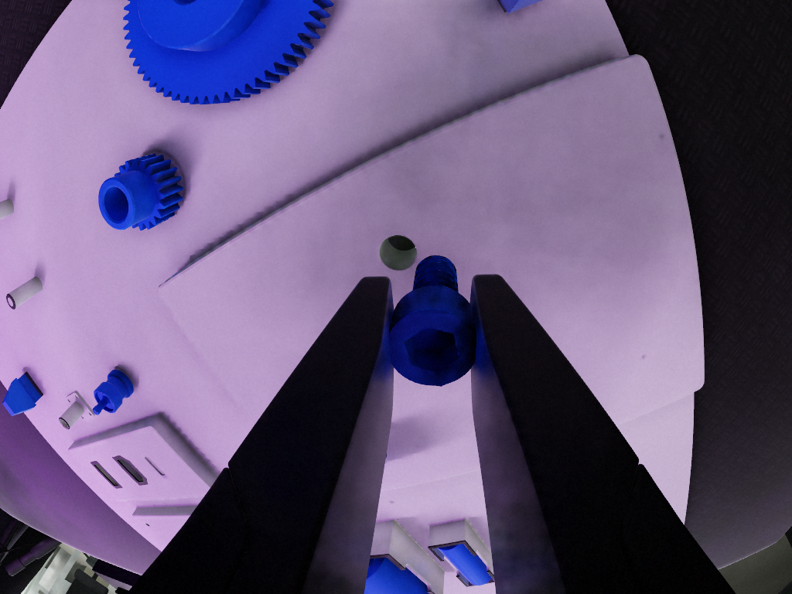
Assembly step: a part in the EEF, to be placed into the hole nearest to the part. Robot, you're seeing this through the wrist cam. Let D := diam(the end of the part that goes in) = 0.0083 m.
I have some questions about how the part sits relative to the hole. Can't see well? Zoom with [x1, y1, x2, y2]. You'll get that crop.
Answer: [330, 170, 510, 350]
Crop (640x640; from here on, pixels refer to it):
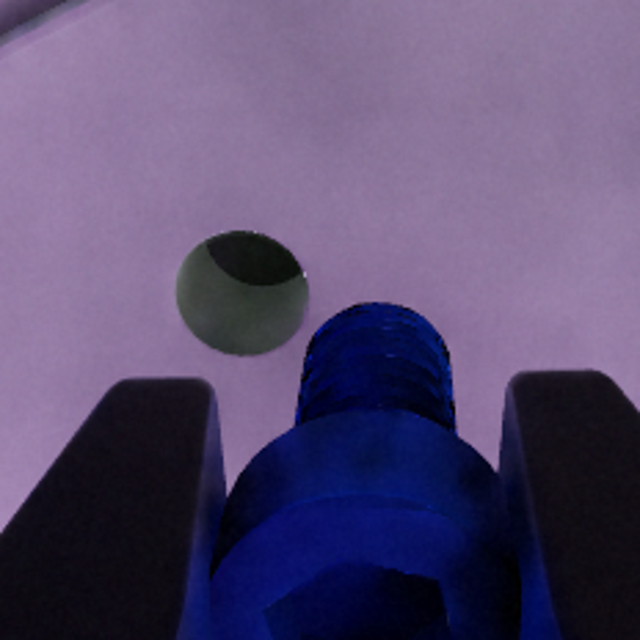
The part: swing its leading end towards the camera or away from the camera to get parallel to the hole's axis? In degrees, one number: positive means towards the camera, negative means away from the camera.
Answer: 1
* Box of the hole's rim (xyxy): [176, 232, 307, 354]
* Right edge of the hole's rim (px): (306, 307)
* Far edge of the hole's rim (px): (231, 354)
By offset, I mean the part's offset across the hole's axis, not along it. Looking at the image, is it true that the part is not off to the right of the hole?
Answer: No
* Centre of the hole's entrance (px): (241, 294)
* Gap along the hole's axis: 17.1 mm
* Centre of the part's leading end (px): (377, 367)
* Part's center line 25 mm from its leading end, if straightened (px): (361, 610)
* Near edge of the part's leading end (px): (391, 299)
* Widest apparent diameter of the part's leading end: 148 px
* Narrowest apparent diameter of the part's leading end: 134 px
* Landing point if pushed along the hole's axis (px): (382, 267)
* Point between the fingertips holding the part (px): (332, 458)
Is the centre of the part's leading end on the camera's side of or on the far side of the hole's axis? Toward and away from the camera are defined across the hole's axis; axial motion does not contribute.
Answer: Camera's side
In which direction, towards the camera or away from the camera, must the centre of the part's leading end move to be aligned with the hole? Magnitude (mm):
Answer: Away, 3.9 mm
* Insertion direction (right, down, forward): [0.11, -0.45, 0.89]
